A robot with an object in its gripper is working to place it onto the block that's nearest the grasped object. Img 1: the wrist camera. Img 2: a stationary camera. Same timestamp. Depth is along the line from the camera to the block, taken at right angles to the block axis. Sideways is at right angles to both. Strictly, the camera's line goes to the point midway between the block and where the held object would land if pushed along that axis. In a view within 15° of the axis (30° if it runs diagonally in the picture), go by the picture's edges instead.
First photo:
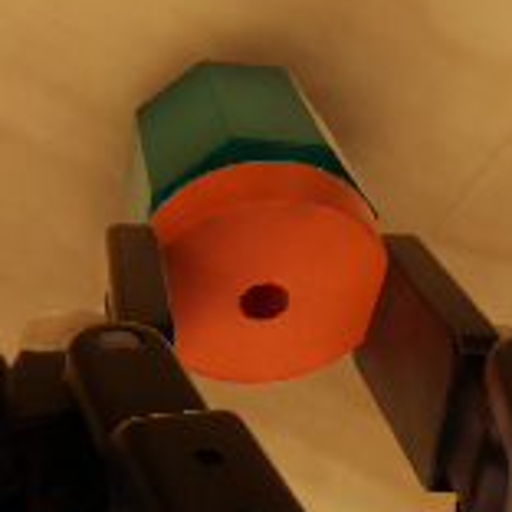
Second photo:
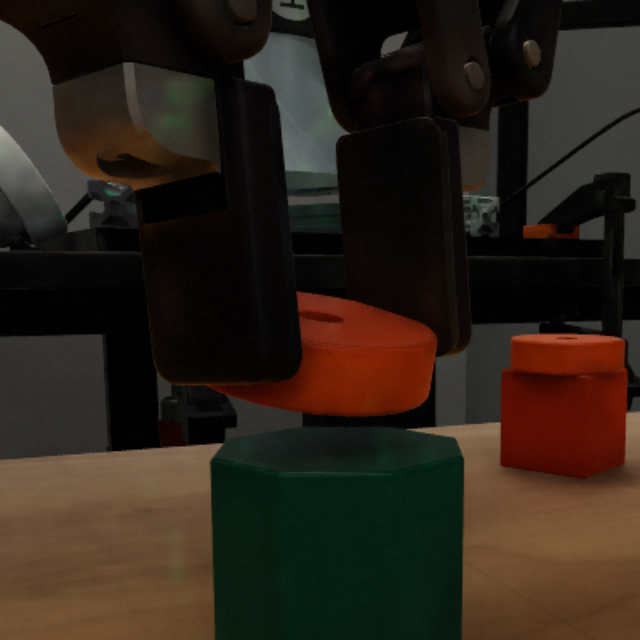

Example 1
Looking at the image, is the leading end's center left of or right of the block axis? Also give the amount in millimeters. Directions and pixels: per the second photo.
left, 5 mm
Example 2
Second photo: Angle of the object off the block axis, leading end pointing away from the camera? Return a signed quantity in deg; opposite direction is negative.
8
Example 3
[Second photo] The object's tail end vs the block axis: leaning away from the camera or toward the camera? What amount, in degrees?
toward, 8 degrees
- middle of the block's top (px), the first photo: [255, 248]
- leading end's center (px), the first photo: [255, 256]
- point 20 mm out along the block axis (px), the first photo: [278, 312]
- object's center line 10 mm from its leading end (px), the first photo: [264, 300]
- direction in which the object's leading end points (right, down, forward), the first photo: [0.02, -0.66, 0.75]
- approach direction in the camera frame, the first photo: [0.01, -0.50, 0.87]
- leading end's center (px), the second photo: [309, 379]
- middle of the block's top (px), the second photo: [340, 446]
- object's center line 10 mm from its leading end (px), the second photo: [318, 315]
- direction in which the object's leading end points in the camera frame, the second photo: [-0.19, 0.95, 0.26]
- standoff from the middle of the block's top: 10 mm
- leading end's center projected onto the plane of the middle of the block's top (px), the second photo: [310, 445]
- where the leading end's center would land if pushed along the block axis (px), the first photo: [244, 225]
